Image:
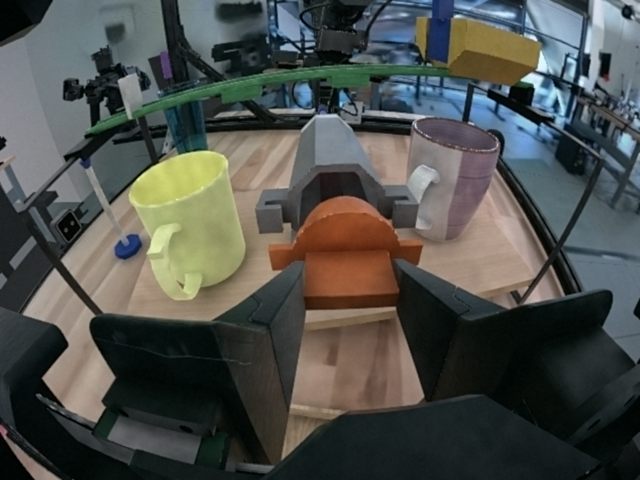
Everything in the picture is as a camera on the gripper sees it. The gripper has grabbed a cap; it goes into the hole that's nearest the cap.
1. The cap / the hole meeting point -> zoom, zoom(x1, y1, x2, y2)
zoom(270, 150, 460, 340)
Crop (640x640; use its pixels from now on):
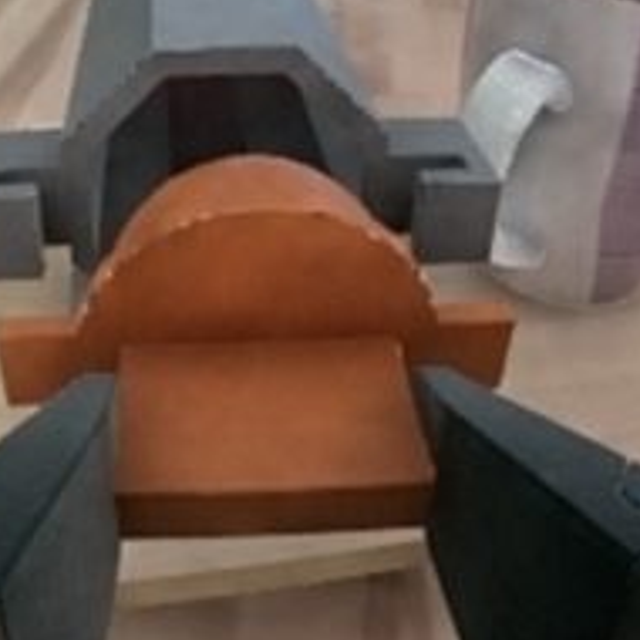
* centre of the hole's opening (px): (226, 201)
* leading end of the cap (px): (247, 265)
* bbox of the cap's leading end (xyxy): [119, 152, 373, 362]
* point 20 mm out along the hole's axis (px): (236, 273)
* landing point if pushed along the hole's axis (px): (242, 232)
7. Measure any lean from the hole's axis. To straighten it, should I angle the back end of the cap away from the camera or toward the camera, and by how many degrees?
Toward the camera, 3 degrees
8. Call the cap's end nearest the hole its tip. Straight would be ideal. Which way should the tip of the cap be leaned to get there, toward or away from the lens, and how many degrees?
Away from the lens, 3°
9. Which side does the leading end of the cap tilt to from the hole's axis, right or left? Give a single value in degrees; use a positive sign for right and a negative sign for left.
1
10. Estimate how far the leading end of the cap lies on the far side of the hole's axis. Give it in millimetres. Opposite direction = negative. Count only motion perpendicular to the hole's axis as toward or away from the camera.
5.7
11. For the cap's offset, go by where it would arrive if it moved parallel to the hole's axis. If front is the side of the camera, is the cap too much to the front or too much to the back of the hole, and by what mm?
Too much to the back, 5.7 mm.
